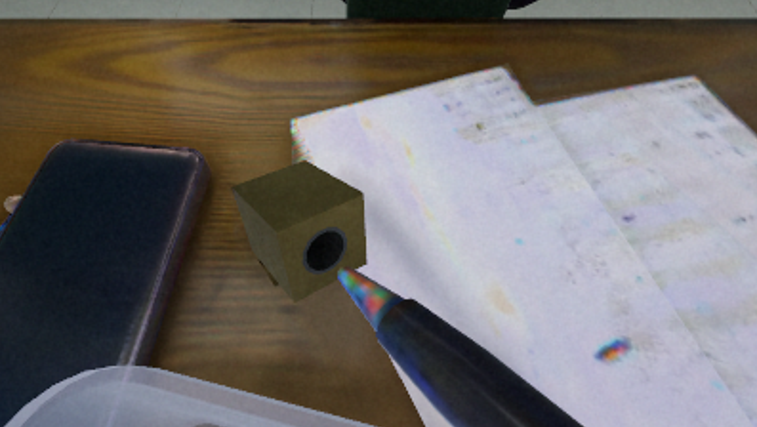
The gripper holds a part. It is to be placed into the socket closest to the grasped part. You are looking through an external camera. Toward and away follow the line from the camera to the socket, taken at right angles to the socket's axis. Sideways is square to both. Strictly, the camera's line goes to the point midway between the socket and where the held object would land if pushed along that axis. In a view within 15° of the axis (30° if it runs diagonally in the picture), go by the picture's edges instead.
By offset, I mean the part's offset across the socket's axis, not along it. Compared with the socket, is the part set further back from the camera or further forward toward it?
Further forward
